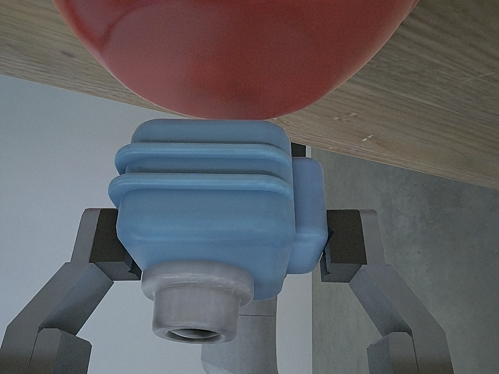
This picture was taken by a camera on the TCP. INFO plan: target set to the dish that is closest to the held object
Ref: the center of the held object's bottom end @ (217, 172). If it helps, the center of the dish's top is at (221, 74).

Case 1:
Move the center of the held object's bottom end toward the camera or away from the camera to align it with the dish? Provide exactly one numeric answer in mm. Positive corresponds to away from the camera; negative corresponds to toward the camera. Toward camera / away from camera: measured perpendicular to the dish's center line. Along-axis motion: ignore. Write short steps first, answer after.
Leading end at (217, 172), dish at (221, 74)
Gap along the axis ≈ 41.9 mm
Pushed straight on, it lands at (226, 63)
Its miss has a component of 11.7 px toward the camera
Scale that way ≈ 1.47 px/mm
Offset = 11.7 / 1.47 = 8.0 mm
Answer: 8.0

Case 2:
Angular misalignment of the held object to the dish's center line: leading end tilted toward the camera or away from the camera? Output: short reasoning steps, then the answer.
If it were straight, the held object would be seen about 72° from end-on
It's seen about 58° from end-on
Its tail end leans 72 - 58 = 14° toward the camera, so its leading end points away from the camera
Answer: Away

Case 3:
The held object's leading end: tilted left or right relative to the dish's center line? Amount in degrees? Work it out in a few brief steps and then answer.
Leading end at (217, 172)
50 mm back along its center line: (208, 326)
If it were straight, that would be at (205, 329)
The difference has a component of 1.9 px right
At about 3.48 px/mm, that's 1.9 / 3.48 = 0.5 mm
Its tail end leans asin(0.5 / 50) = 1° that way, so its leading end points left
Answer: Left, 1°
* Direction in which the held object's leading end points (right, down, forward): [0.01, -0.86, 0.50]
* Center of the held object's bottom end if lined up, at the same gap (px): (213, 178)
